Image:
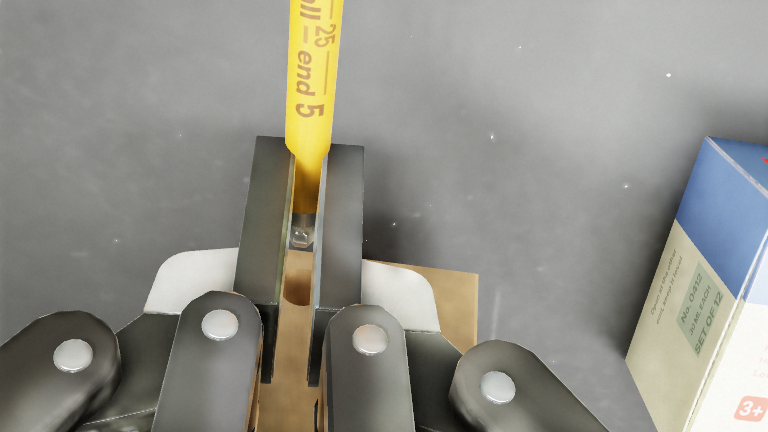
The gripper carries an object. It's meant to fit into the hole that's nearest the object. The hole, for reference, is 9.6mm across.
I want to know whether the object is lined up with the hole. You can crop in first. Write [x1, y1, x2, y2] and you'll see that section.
[120, 120, 430, 430]
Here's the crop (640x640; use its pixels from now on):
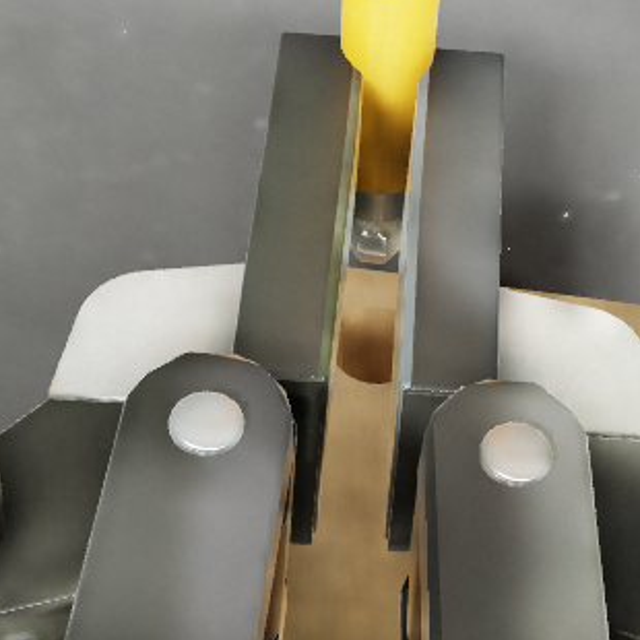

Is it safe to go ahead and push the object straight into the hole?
No. Swing the object's rear end 3 deg toward the viewer, pivoting on its leading end. Move the object 1 mm to the right and 4 mm away from the viewer. Then push it straight in.

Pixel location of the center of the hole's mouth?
(377, 344)

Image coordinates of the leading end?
(374, 248)

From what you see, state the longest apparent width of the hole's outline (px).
93 px

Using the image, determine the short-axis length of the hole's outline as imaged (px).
77 px

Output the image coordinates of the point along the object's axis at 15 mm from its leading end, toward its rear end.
(381, 134)

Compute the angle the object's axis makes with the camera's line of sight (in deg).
41 deg

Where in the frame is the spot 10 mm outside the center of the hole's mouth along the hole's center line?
(380, 287)

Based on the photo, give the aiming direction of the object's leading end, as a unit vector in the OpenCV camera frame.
[-0.11, 0.67, 0.74]

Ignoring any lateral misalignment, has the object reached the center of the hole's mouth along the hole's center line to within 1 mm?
No

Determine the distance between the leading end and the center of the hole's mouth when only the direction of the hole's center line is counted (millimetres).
21 mm

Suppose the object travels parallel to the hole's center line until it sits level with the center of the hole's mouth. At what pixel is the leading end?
(368, 376)
